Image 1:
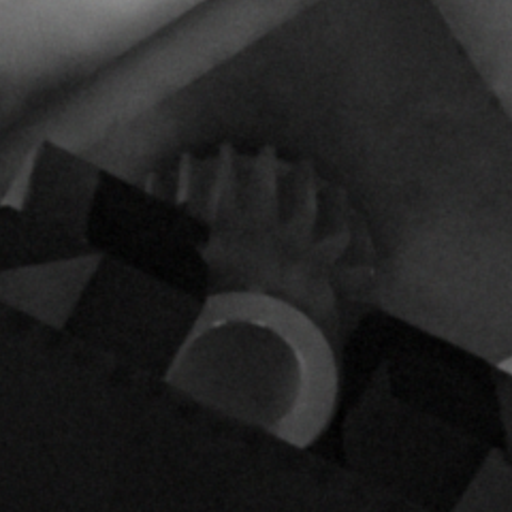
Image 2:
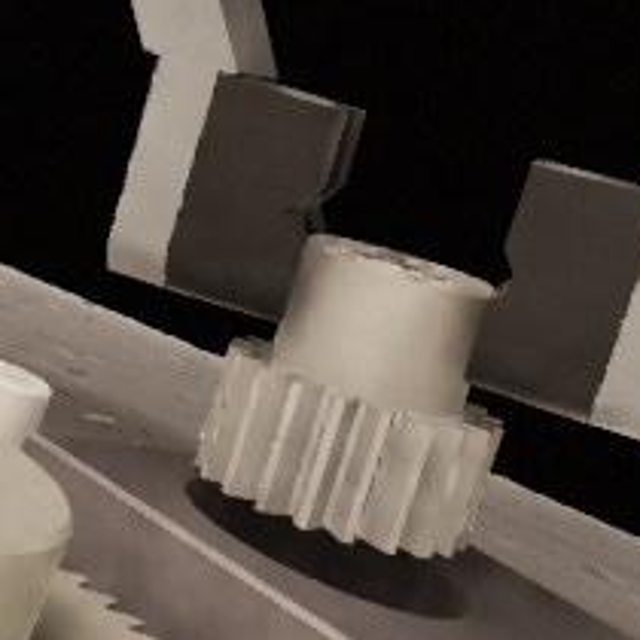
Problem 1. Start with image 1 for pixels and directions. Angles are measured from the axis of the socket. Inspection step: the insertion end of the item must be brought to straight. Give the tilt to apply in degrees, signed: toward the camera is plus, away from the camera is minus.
2°

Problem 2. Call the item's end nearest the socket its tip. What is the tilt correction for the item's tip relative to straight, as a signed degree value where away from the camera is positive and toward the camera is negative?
-2°

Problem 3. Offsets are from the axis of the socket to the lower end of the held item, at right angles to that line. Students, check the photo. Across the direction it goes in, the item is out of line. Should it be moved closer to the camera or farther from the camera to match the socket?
Farther

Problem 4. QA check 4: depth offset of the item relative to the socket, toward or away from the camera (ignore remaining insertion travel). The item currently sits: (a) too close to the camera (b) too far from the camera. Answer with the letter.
a

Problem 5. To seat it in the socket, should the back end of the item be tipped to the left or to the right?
right

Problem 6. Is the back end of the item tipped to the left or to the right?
left

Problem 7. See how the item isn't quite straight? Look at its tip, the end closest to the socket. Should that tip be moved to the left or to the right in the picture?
Left
